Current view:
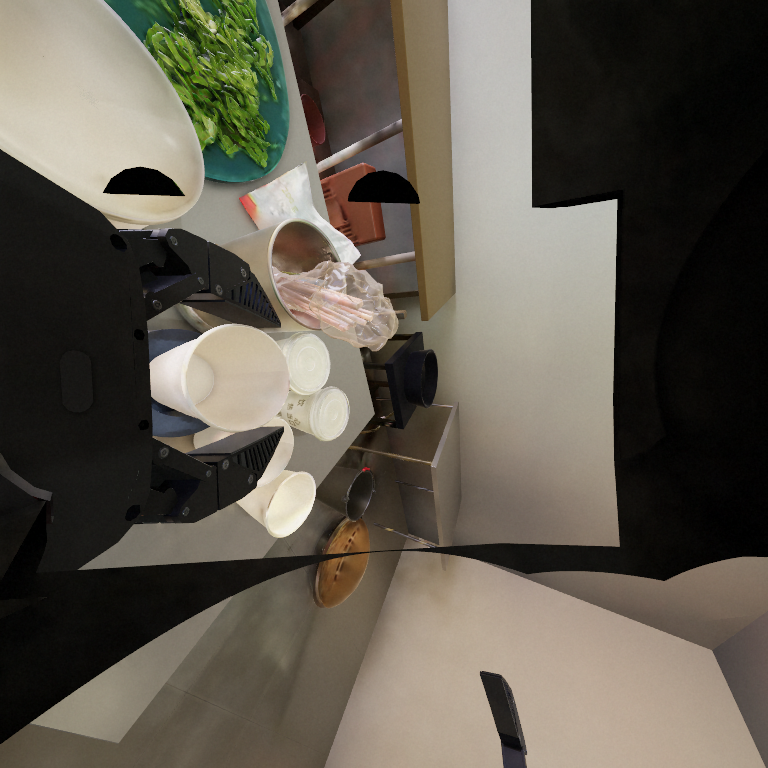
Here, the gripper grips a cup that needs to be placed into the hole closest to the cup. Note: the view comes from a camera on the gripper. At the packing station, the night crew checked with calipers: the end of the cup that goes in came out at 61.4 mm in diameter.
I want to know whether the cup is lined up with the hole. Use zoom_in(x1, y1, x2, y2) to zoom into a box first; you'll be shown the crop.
zoom_in(80, 300, 290, 510)
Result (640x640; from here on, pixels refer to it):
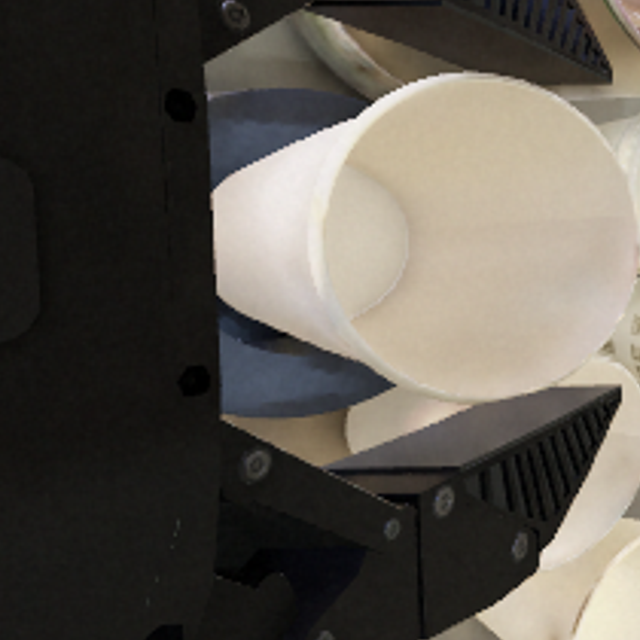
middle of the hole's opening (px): (320, 254)
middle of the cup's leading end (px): (308, 241)
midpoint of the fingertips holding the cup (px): (583, 236)
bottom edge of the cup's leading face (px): (292, 327)
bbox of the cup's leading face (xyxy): [193, 156, 401, 327]
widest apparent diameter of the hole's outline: 246 px
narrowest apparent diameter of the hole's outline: 201 px
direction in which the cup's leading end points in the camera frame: [-0.89, 0.00, 0.46]
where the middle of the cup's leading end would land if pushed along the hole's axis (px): (303, 241)
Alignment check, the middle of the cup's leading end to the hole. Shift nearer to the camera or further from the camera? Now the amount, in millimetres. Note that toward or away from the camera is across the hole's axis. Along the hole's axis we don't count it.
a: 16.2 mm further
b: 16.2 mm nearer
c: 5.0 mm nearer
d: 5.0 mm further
d
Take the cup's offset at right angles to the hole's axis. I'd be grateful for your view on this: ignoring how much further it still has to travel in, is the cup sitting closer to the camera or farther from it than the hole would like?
closer
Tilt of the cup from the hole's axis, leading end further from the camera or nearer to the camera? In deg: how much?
further, 1°
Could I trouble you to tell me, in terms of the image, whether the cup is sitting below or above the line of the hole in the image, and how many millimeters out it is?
Above, 3.5 mm
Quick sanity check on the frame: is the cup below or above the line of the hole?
Above
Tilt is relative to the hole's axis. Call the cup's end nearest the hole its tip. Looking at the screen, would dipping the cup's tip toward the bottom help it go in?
No
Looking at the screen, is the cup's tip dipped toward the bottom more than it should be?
Yes
